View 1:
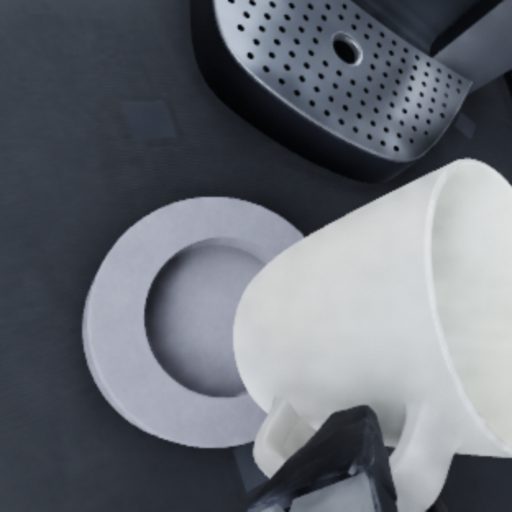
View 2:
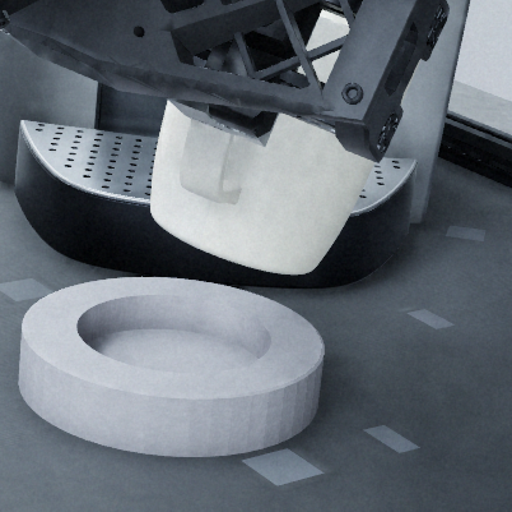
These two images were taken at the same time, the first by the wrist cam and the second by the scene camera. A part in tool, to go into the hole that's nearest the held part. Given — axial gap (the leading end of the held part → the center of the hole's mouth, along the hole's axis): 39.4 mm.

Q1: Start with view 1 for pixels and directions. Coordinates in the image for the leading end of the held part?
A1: (298, 340)
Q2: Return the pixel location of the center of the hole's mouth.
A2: (231, 314)
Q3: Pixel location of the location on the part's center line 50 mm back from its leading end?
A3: (403, 319)
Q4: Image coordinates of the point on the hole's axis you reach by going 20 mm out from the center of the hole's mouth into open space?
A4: (247, 307)
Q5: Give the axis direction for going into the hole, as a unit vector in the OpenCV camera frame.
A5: [-0.56, 0.24, 0.79]
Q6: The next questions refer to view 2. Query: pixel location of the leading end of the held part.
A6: (231, 242)
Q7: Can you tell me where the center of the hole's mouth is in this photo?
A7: (174, 331)
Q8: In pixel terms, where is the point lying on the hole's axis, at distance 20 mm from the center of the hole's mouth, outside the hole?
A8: (179, 280)
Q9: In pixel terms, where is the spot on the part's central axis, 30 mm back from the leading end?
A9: (260, 162)
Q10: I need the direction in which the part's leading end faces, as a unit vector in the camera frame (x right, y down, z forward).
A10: [-0.33, 0.92, 0.19]
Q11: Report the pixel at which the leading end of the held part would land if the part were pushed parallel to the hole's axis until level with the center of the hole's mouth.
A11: (220, 347)
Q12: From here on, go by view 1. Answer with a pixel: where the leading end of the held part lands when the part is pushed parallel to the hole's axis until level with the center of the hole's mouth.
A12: (259, 348)
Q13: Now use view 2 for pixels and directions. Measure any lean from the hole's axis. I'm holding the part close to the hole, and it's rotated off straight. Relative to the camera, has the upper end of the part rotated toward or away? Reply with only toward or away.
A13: away
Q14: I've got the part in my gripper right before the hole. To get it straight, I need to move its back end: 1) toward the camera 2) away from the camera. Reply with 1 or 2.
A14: 1
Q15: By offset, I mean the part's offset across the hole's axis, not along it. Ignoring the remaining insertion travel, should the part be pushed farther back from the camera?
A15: Yes.
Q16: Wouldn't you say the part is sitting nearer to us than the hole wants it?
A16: Yes
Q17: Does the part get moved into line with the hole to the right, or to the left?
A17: left
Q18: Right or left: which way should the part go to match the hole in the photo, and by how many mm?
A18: Left, 17.0 mm
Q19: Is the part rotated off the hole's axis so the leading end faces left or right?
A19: Left
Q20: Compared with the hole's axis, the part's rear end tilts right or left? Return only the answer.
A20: Right
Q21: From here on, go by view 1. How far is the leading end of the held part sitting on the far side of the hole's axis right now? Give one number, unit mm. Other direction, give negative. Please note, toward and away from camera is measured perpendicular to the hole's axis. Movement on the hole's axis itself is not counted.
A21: 8.1
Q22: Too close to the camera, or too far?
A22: Too far.
